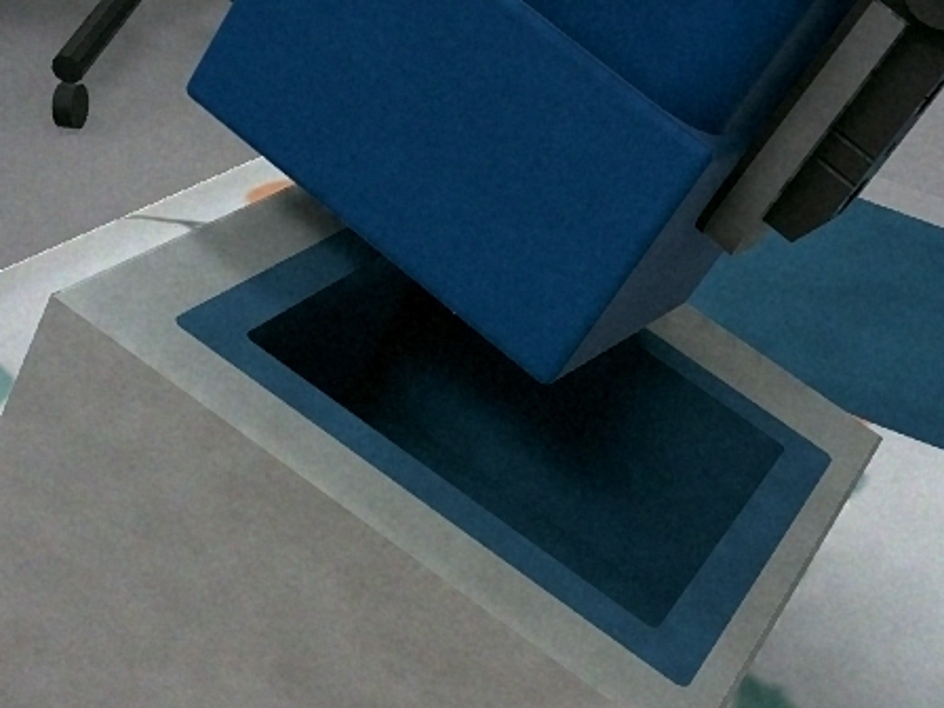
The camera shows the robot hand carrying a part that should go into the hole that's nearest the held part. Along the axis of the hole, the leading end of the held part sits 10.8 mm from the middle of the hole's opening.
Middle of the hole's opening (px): (540, 396)
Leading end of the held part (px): (454, 209)
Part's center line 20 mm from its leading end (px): (528, 96)
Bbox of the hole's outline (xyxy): [242, 215, 786, 631]
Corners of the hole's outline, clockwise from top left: (242, 334), (451, 215), (786, 447), (655, 631)
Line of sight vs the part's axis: 71°
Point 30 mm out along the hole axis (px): (643, 225)
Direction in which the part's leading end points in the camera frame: [-0.54, 0.75, 0.39]
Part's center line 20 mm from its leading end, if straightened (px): (516, 94)
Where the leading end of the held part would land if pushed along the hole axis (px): (423, 267)
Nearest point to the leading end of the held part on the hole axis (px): (575, 337)

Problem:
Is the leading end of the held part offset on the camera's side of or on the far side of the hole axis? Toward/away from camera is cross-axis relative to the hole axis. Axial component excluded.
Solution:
Far side

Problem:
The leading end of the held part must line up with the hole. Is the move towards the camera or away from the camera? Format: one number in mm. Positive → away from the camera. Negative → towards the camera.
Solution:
-16.9

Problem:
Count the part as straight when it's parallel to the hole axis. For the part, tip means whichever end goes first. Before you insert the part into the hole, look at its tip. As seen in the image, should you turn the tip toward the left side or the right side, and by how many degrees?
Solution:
The right side, 5 degrees

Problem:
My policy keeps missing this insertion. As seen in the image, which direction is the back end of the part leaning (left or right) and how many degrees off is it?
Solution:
Right, 5 degrees

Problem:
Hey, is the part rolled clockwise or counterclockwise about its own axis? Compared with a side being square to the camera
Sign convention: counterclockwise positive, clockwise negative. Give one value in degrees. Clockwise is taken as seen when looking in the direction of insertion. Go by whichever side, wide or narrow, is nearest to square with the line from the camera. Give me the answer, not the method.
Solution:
-15

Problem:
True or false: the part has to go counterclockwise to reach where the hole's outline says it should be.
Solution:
True.

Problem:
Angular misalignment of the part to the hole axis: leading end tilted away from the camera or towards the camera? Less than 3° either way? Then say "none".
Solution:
Towards
